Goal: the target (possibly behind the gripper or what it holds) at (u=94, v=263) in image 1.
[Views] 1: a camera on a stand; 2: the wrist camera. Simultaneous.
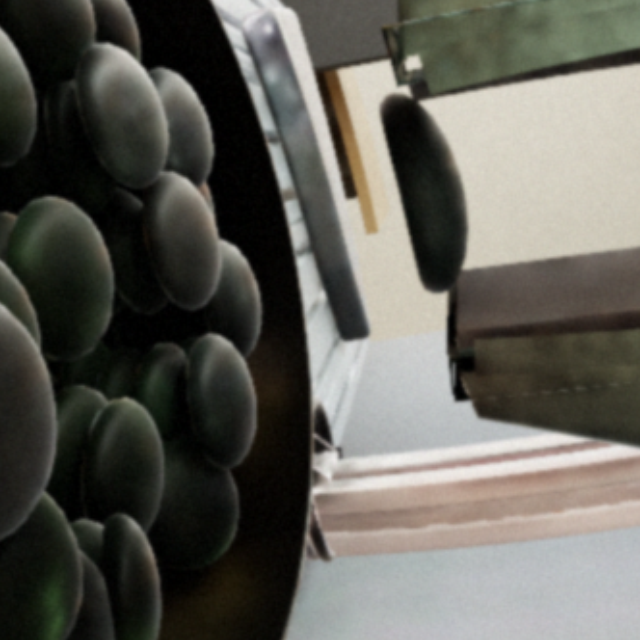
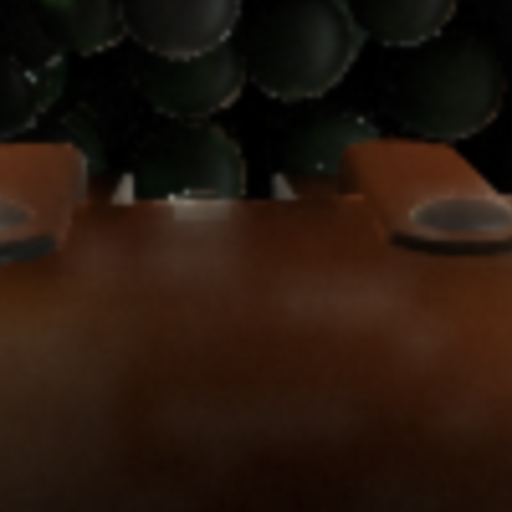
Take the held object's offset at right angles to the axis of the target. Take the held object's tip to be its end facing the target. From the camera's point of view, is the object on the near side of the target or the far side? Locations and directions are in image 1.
The near side.
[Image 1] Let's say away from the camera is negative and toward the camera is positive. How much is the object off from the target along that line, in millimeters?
+2 mm
